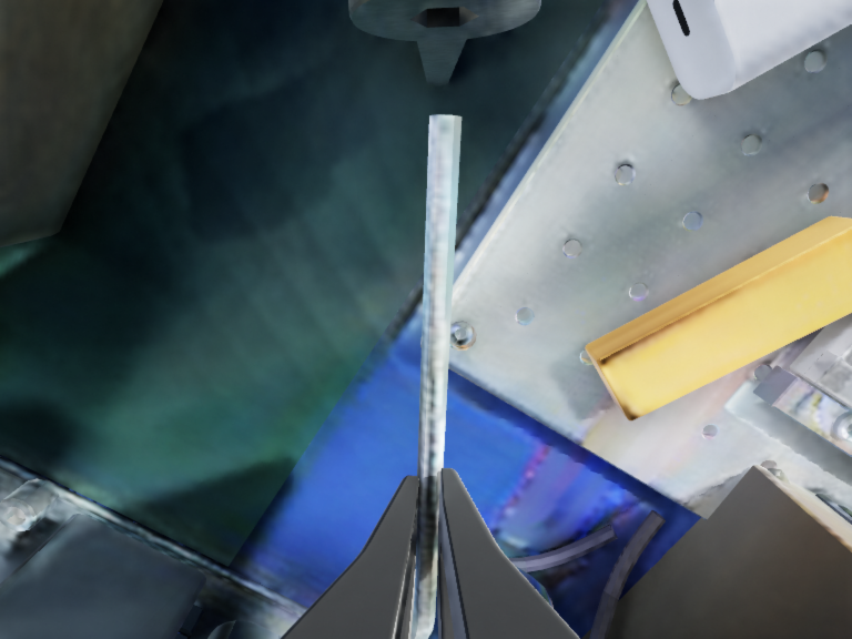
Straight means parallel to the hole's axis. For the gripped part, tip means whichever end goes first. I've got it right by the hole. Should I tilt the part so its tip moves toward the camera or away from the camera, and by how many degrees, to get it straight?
Tip away from the camera, 2°
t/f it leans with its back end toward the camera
false
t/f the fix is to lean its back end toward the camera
true
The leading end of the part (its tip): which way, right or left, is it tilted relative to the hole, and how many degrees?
Right, 4°
